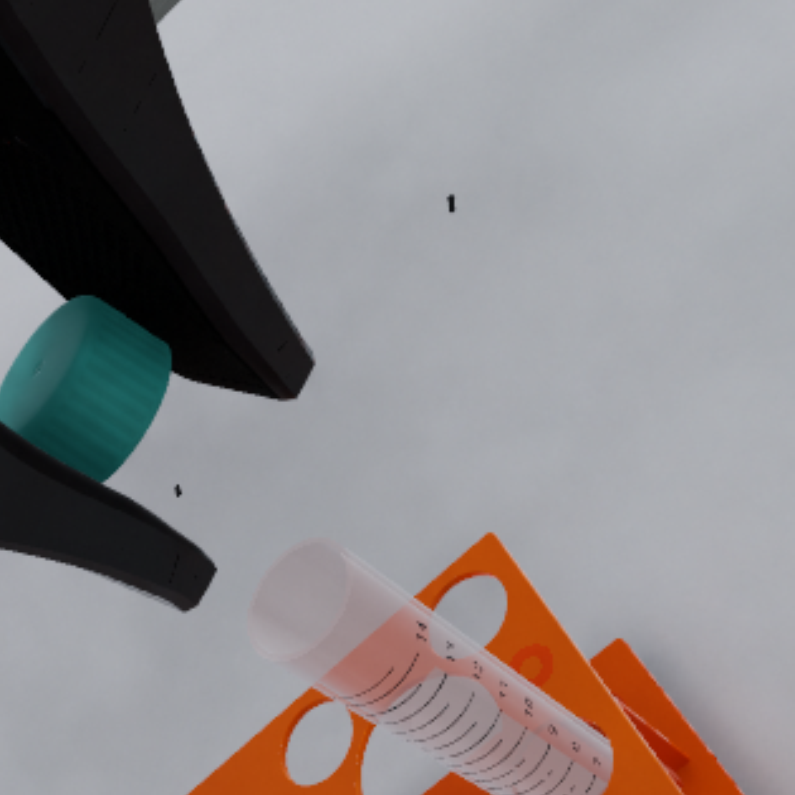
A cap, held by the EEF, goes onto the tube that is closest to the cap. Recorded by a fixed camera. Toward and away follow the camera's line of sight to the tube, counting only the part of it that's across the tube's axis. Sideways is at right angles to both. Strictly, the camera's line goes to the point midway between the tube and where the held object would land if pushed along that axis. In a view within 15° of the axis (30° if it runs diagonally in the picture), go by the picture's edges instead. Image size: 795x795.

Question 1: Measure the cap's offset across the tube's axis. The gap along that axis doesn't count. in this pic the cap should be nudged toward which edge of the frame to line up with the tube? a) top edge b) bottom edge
b

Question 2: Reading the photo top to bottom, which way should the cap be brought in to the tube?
Toward the bottom

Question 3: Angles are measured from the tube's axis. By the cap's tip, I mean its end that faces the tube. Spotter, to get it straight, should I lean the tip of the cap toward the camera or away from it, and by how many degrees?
Away from the camera, 5°

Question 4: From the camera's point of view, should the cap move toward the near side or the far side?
Toward the near side.
